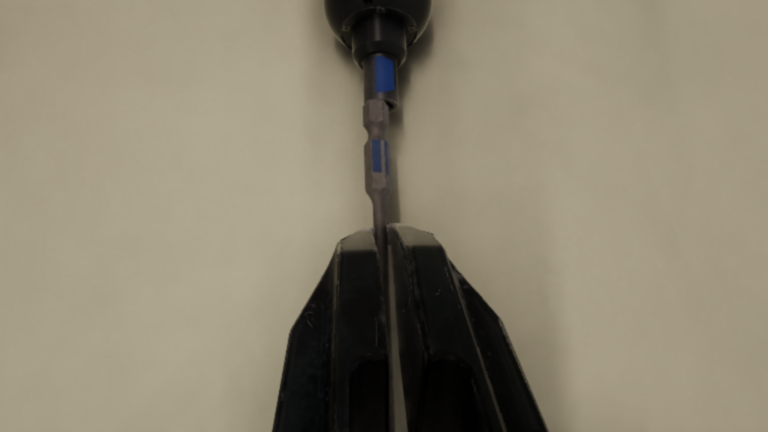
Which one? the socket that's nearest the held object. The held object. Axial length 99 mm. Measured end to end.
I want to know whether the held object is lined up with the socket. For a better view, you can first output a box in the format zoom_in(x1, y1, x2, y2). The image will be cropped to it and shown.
zoom_in(280, 30, 490, 240)
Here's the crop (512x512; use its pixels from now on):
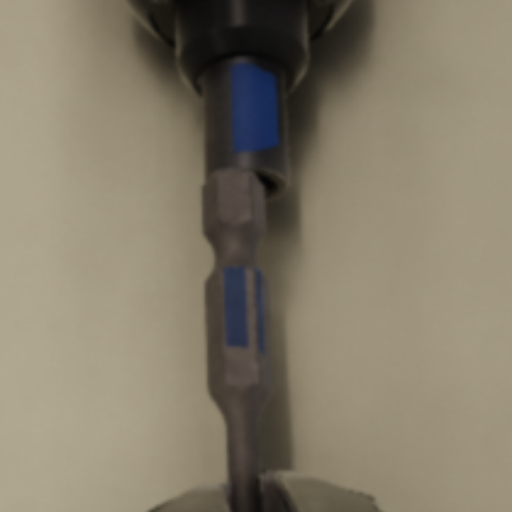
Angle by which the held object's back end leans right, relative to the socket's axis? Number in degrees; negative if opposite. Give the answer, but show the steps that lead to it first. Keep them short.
Leading end at (232, 178)
30 mm back along its center line: (242, 433)
If it were straight, that would be at (241, 436)
The difference has a component of 1.7 px right
At about 9.37 px/mm, that's 1.7 / 9.37 = 0.2 mm
Its back end leans asin(0.2 / 30) = 0° that way
Answer: 0
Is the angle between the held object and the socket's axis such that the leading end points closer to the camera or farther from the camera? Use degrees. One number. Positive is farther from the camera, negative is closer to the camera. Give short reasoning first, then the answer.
If it were straight, the held object would be seen about 63° from end-on
It's seen about 61° from end-on
Its back end leans 63 - 61 = 2° closer to the camera, so its leading end points farther from the camera
Answer: 2
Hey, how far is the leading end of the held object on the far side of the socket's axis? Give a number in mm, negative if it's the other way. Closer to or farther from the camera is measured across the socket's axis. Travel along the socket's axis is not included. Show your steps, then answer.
Leading end at (232, 178), socket at (247, 188)
Gap along the axis ≈ 3.0 mm
Pushed straight in, it lands at (231, 154)
Its miss has a component of 34.1 px closer to the camera
Scale that way ≈ 4.02 px/mm
Offset = 34.1 / 4.02 = 8.5 mm
Answer: -8.5
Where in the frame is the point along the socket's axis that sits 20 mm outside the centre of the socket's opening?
(253, 344)
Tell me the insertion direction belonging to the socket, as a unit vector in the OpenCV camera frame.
[-0.03, -0.98, 0.21]
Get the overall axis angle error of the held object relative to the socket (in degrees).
2°
